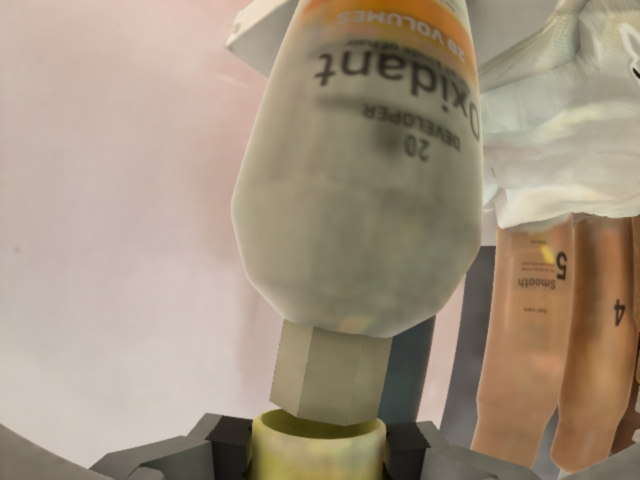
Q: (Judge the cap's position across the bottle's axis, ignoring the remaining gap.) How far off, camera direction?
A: 2 mm too close to the camera.

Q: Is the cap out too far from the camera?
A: No

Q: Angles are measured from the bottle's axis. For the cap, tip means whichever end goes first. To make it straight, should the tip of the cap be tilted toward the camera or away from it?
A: The tip should be tilted 3° toward the camera.

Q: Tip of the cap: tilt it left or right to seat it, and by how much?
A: Right by 8°

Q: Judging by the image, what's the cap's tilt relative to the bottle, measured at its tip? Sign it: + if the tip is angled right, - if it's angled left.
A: -8°
